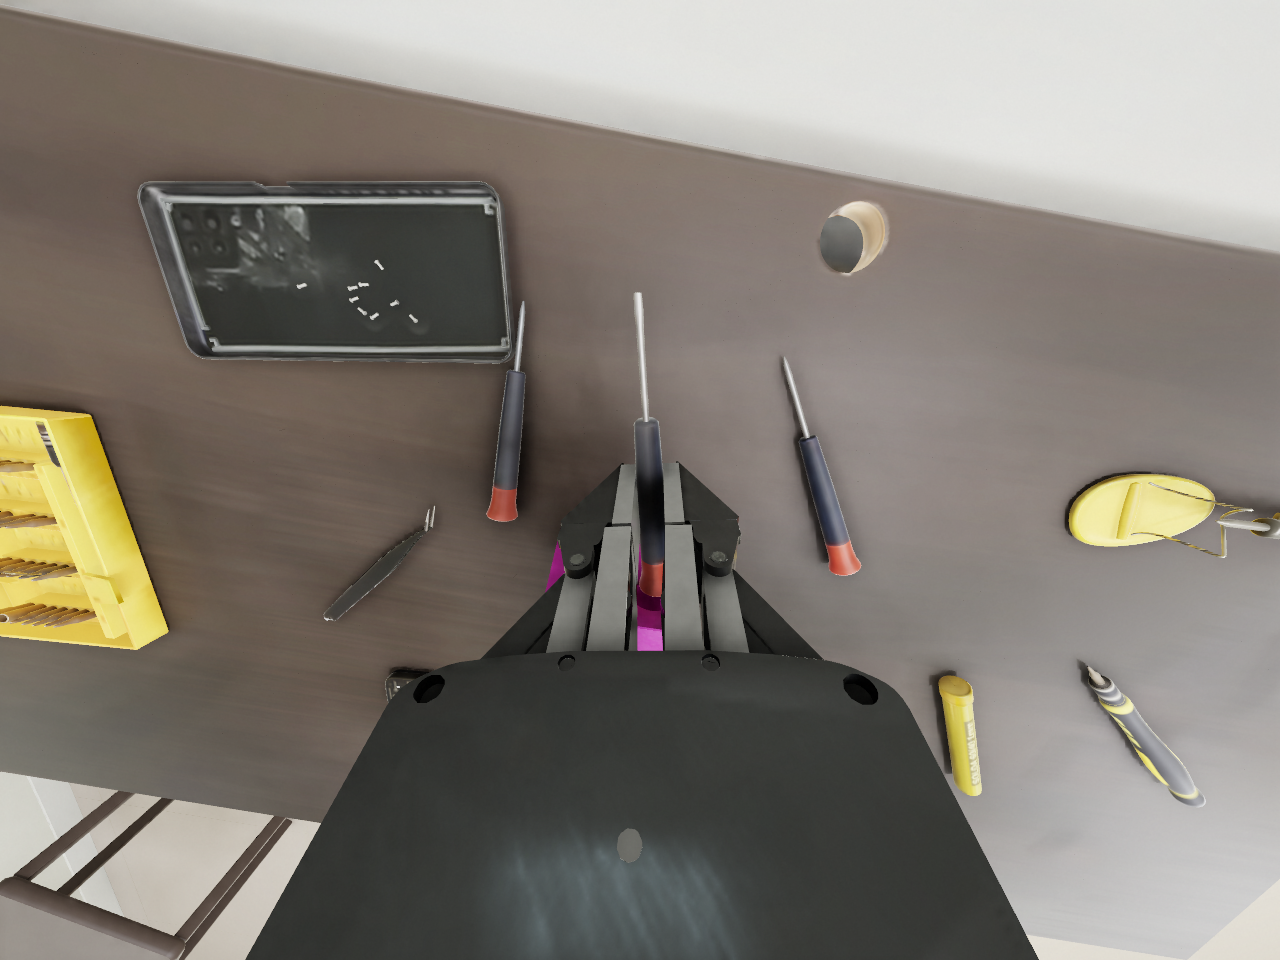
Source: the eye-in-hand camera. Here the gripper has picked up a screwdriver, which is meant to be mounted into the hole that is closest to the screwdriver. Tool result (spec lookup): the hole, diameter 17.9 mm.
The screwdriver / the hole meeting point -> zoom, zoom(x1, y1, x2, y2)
zoom(590, 460, 780, 650)
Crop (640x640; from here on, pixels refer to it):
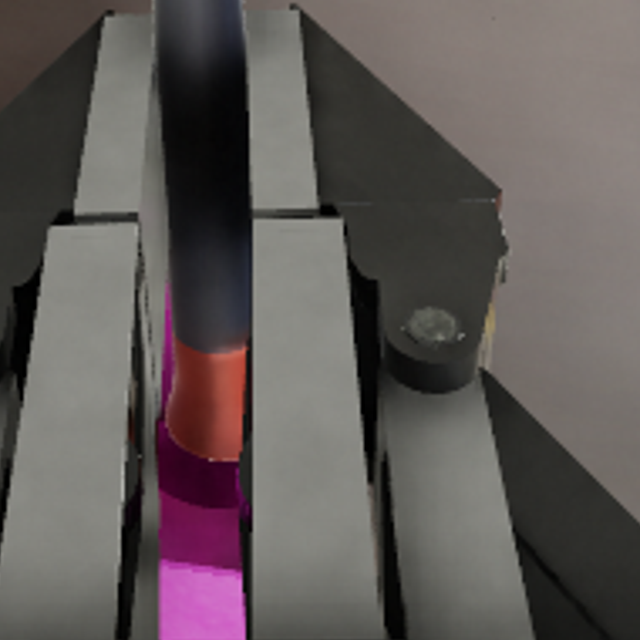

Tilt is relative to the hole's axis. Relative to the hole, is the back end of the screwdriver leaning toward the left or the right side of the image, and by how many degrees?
Toward the left side, 15 degrees

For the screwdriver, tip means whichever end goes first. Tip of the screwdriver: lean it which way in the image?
Left

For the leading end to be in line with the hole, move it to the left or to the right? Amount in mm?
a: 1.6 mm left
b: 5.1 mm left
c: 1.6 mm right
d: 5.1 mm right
a

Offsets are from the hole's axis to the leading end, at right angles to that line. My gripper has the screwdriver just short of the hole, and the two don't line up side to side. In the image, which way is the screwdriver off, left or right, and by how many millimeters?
Right, 1.6 mm

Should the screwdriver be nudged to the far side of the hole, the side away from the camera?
No

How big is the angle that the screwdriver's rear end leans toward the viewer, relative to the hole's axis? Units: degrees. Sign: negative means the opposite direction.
+16

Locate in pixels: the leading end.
(225,418)

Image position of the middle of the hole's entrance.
(198,463)

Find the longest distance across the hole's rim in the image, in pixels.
137

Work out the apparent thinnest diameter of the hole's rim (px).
79

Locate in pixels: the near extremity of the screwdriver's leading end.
(216,464)

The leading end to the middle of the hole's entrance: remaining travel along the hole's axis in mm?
3.2 mm

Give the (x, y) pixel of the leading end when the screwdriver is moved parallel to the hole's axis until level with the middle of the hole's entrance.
(219,438)
